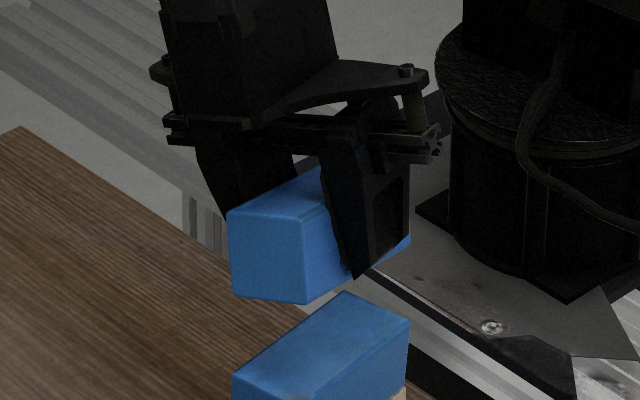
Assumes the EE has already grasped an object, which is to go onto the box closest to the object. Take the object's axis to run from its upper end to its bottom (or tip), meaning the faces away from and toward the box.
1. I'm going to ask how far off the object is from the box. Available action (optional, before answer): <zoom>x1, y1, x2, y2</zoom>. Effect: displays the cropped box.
<zoom>120, 50, 470, 400</zoom>
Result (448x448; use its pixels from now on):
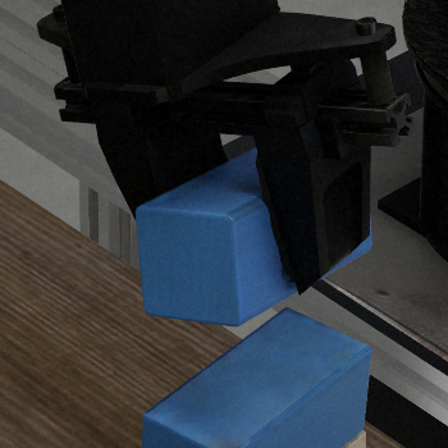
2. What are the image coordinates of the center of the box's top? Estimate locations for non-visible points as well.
(259, 378)
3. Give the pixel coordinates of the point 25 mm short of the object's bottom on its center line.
(250, 189)
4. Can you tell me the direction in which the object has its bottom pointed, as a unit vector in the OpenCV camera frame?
[0.11, 0.95, 0.29]
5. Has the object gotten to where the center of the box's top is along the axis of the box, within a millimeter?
No
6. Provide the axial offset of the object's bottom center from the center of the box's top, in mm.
31.2 mm
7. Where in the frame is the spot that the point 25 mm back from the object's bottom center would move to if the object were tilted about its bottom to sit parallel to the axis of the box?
(263, 203)
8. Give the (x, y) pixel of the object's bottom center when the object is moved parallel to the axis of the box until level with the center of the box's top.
(258, 379)
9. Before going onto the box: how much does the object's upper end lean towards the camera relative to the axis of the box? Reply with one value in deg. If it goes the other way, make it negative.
-19
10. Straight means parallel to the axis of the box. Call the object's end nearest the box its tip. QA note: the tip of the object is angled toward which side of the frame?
Right
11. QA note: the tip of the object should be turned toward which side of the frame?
Left
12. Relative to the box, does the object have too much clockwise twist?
No.
